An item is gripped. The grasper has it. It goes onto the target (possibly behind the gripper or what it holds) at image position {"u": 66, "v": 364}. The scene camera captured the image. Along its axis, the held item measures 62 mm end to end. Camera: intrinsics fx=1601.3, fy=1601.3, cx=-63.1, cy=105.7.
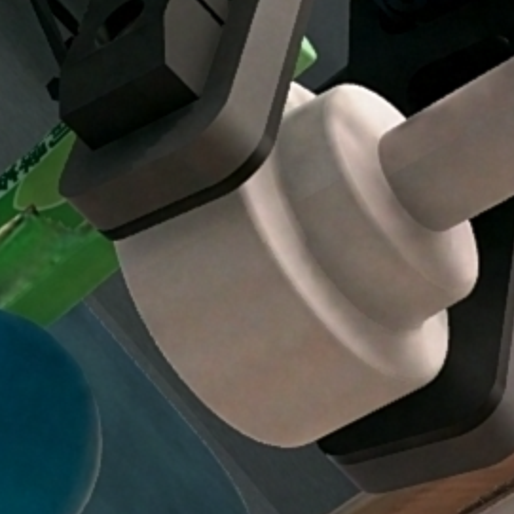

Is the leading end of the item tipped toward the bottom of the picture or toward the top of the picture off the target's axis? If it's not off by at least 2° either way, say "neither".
up
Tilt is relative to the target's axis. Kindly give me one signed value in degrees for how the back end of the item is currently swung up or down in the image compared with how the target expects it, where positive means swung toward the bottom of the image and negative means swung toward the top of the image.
+6°
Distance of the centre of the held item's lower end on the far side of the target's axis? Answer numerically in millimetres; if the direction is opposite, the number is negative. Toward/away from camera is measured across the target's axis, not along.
1.7
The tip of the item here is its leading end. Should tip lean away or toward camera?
toward
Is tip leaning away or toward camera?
away
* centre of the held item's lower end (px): (220, 290)
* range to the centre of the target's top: 18.0 cm
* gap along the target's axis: 18.6 mm
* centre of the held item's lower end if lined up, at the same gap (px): (196, 266)
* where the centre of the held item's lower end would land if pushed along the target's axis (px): (89, 387)
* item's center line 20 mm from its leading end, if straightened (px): (370, 179)
